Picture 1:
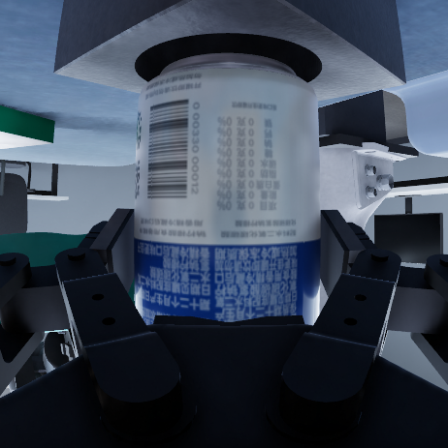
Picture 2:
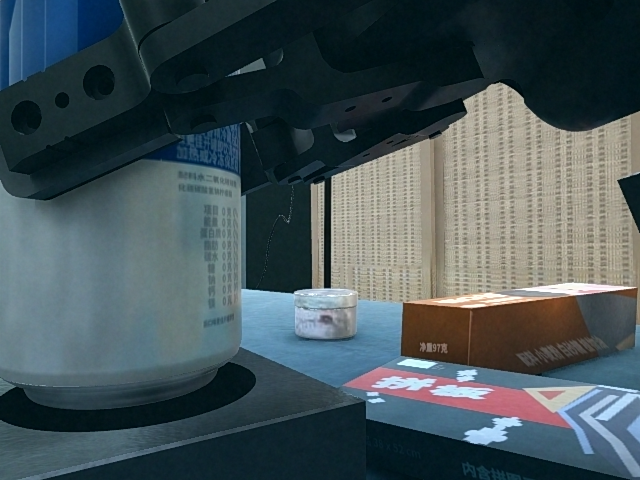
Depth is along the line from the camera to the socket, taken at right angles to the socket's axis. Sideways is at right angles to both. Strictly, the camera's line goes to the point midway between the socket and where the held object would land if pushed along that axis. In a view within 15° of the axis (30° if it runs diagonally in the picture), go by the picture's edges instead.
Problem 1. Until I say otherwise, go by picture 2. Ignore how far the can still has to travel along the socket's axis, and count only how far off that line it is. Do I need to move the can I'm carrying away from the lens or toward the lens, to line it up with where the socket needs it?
I need to move it toward the lens.

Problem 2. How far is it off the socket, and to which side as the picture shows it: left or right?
2.3 mm to the left

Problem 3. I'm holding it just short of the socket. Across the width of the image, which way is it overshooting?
To the left.

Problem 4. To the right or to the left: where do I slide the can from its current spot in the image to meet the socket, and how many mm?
To the right, 2.3 mm
